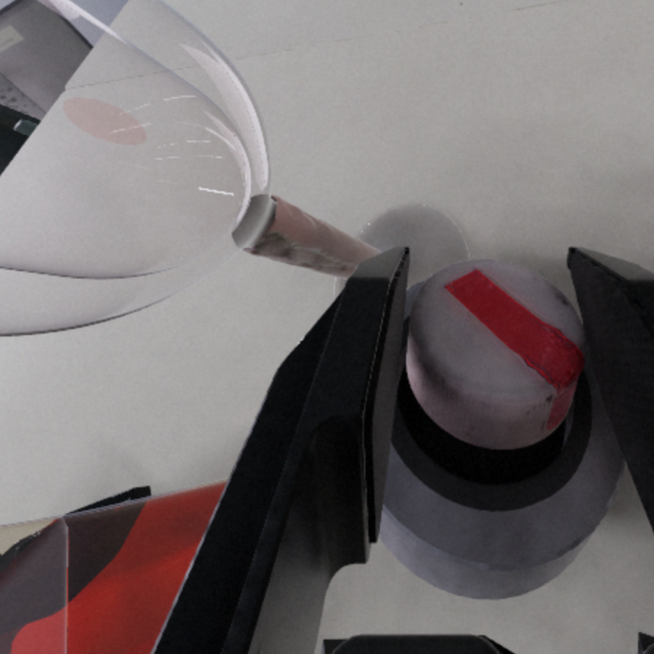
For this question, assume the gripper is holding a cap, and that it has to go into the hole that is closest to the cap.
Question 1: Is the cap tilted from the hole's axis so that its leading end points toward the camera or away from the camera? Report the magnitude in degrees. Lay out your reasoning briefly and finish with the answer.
Leading end at [489, 359]
10 mm back along its center line: [494, 328]
If it were straight, that would be at [494, 333]
The difference has a component of 4.4 px away from the camera
At about 3.9 px/mm, that's 4.4 / 3.9 = 1.1 mm
Its back end leans asin(1.1 / 10) = 6° that way, so its leading end points toward the camera
=> 6° toward
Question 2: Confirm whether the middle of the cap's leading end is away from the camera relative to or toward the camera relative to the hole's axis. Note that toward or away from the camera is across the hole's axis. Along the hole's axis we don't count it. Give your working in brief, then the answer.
Leading end at [489, 359], hole at [484, 376]
Gap along the axis ≈ 4.6 mm
Pushed straight in, it lands at [487, 370]
Its miss has a component of 7.1 px away from the camera
Scale that way ≈ 4.02 px/mm
Offset = 7.1 / 4.02 = 1.8 mm
=> away
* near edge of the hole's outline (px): [464, 480]
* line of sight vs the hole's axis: 30°
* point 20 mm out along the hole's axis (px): [495, 324]
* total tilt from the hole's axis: 7°
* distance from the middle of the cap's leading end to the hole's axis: 1.8 mm
